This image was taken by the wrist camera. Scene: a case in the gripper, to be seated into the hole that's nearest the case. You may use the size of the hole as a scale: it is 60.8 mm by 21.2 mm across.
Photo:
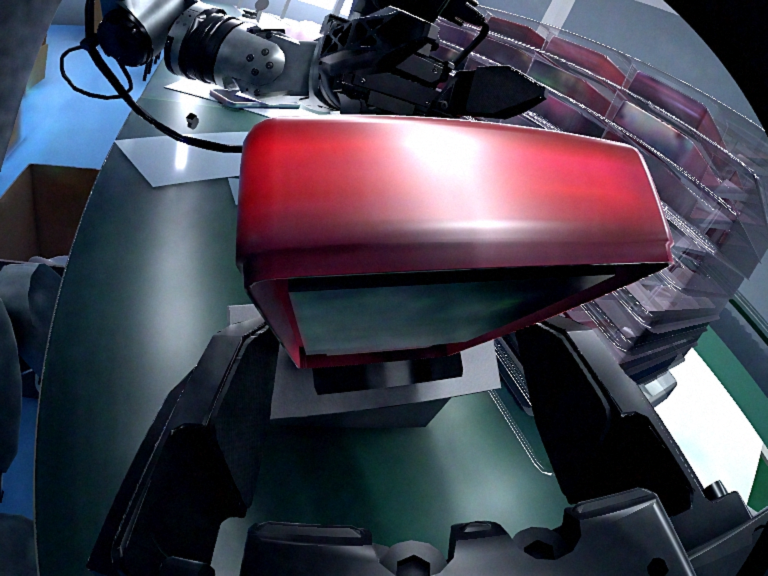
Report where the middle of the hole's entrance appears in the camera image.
(389,359)
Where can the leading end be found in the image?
(372,338)
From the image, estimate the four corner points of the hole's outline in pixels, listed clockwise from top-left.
(309,340), (456,326), (464,376), (315,395)
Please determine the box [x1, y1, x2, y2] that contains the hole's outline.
[309, 326, 464, 395]
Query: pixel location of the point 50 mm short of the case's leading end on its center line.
(397,309)
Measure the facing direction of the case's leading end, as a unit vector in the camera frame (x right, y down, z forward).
[-0.16, 0.27, 0.95]
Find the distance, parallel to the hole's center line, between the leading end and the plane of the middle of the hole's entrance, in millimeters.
Can't tell exactly when looking along the axis: probably 0 to 14 mm. A look from the side would settle it.
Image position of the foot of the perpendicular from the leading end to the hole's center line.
(392,358)
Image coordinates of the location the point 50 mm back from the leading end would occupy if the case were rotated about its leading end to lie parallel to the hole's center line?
(406,305)
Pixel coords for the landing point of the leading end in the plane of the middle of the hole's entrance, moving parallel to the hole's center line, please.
(369,340)
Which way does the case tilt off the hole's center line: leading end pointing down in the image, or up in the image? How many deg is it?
up, 1.3°
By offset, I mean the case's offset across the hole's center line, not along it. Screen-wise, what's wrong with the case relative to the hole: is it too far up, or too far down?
It's too far up on the screen.
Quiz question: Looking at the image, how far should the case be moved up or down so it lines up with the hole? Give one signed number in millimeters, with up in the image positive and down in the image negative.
-7.5 mm
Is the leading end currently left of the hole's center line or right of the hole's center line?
left
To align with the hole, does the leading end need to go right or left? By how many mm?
right, 8.0 mm
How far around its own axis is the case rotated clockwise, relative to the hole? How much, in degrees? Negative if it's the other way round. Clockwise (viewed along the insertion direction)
+1.4
